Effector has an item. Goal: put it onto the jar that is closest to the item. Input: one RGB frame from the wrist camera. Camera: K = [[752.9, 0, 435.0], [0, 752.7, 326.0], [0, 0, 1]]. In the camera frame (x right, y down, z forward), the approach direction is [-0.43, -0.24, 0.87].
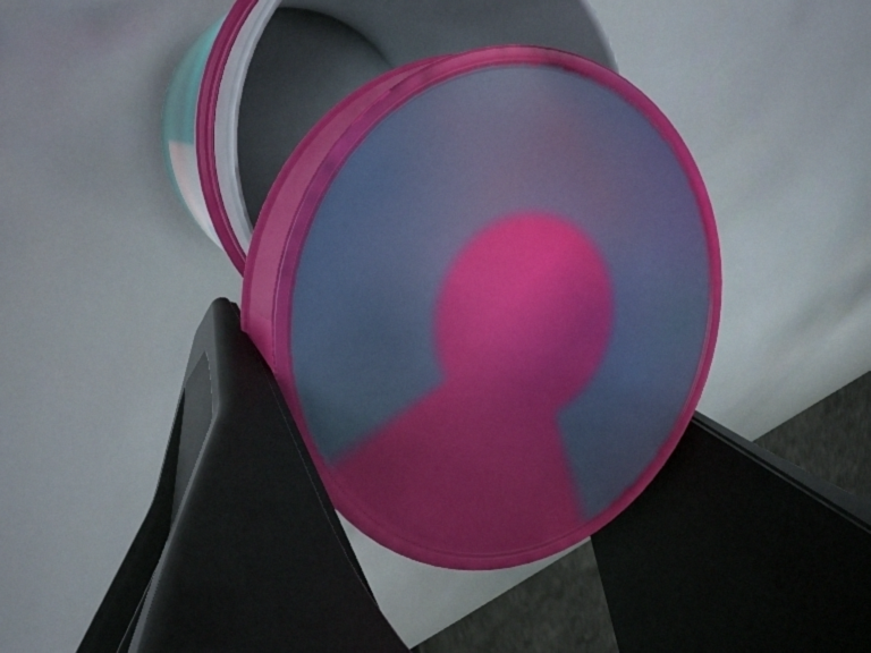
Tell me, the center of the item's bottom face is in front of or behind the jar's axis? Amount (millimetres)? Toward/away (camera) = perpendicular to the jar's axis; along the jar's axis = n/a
behind, 6.6 mm
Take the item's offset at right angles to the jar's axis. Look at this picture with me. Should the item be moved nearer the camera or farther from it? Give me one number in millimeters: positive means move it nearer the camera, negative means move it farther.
+6.6 mm
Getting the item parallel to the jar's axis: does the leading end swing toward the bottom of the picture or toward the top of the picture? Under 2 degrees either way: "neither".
up
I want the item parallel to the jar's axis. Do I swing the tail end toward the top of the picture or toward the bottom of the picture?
down
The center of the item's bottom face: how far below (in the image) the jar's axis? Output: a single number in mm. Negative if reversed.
21.4
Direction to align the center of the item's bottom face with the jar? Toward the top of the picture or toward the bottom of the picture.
up
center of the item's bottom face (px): (484, 308)
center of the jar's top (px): (453, 154)
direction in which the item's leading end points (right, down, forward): [-0.45, -0.16, 0.88]
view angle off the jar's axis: 27 degrees
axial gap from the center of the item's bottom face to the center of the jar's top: 10.4 mm
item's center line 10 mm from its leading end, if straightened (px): (518, 323)
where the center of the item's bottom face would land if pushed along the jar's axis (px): (453, 294)
